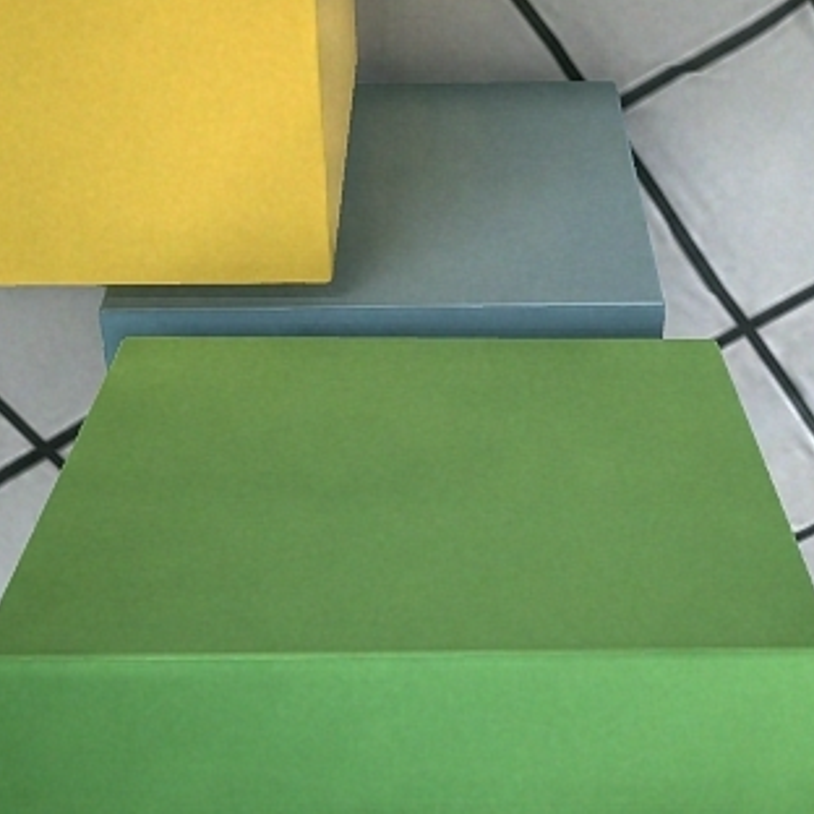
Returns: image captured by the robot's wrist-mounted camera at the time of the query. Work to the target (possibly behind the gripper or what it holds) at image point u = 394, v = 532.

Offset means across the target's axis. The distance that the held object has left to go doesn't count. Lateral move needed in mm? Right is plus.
-4 mm
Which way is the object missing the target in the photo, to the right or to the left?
It's missing it to the right.
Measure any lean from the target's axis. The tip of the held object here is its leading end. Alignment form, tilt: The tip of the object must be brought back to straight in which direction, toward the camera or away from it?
The tip must be brought back 10° toward the camera.
